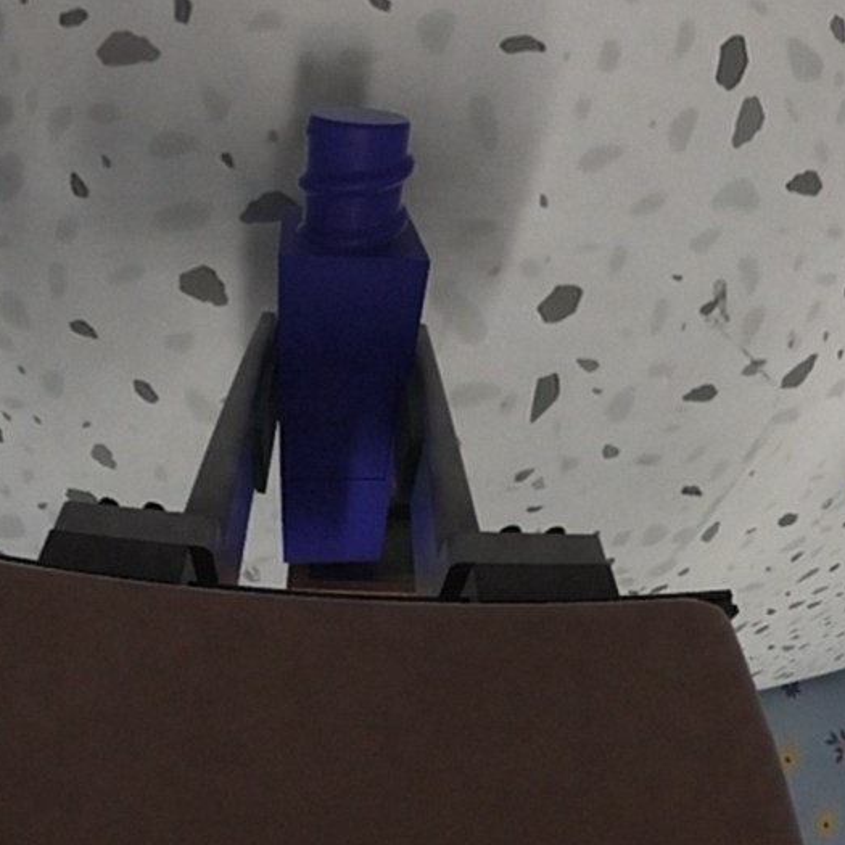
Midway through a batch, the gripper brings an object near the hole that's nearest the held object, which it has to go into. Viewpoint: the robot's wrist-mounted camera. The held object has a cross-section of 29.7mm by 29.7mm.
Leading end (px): [328, 525]
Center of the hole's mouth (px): [372, 531]
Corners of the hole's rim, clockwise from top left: [324, 491], [418, 496], [425, 574], [320, 570]
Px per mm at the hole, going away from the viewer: 2.4
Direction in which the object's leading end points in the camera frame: [-0.10, 0.74, 0.67]
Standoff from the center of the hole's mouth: 2 mm
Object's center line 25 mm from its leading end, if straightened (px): [331, 472]
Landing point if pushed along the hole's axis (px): [328, 528]

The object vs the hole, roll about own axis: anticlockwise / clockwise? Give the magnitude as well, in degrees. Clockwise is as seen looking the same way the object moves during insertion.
5° anticlockwise

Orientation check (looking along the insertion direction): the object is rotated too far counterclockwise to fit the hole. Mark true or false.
True

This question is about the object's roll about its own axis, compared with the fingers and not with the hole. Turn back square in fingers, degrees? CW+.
+6°

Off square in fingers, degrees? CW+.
-6°

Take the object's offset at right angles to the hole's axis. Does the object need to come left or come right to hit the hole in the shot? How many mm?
Right, 14 mm

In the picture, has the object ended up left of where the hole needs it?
Yes

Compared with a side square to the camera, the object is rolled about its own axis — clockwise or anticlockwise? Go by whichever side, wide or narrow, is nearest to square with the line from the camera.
Anticlockwise
